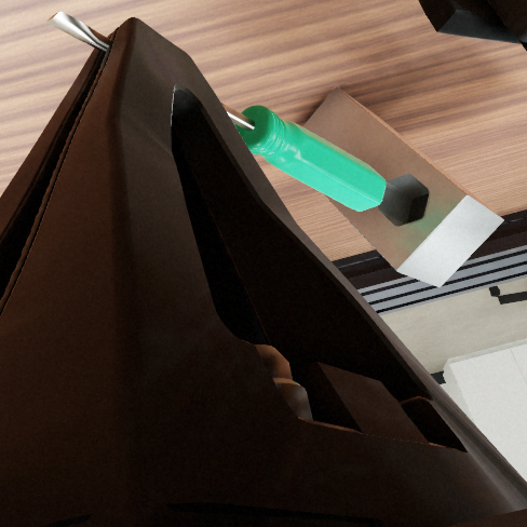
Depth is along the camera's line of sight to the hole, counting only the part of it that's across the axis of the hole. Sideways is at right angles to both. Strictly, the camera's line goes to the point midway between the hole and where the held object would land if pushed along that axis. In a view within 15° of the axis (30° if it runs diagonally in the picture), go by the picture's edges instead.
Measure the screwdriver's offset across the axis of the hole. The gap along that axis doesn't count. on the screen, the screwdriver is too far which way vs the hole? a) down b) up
a
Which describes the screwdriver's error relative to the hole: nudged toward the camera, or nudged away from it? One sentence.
It's nudged away from the camera.
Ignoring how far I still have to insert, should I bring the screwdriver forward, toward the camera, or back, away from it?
I should bring it forward.
